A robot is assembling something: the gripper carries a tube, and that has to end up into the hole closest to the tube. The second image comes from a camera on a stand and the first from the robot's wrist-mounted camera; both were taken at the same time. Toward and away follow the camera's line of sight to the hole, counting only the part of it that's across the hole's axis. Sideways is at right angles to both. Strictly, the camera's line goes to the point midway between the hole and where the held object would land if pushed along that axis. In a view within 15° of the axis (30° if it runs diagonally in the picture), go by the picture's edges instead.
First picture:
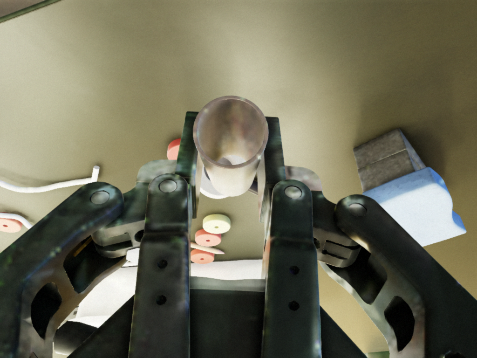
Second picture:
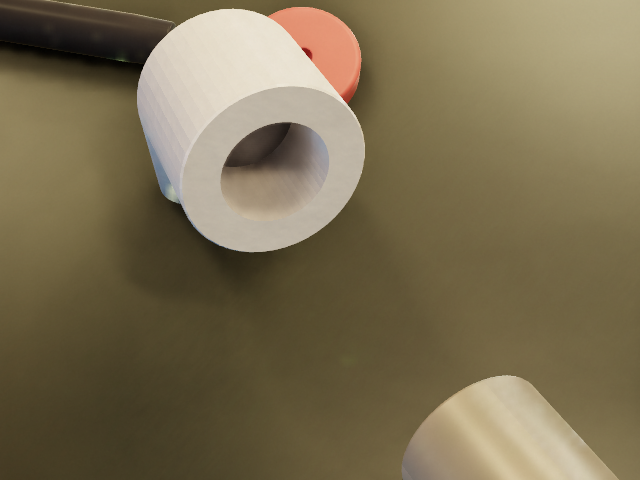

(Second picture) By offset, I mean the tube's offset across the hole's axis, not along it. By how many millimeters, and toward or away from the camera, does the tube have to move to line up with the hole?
18 mm away from the camera.
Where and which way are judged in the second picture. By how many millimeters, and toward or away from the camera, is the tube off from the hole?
18 mm toward the camera.
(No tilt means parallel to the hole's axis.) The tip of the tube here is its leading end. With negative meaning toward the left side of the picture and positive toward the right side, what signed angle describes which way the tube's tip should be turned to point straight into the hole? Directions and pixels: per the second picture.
+4.6°
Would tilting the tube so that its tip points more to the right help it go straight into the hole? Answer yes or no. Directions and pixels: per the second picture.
yes
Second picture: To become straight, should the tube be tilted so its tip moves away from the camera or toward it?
It should be tilted so its tip moves away from the camera.
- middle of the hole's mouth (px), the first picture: (220, 167)
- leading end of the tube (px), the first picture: (232, 174)
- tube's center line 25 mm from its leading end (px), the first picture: (231, 166)
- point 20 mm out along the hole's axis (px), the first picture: (221, 164)
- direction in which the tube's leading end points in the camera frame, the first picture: [-0.01, 0.14, 0.99]
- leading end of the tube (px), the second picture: (470, 437)
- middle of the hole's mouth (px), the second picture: (275, 173)
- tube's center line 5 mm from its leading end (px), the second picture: (489, 460)
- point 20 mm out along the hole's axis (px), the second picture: (305, 219)
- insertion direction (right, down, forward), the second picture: [-0.36, -0.56, 0.74]
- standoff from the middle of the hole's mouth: 104 mm
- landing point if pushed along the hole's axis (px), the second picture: (253, 113)
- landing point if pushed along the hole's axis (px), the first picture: (221, 189)
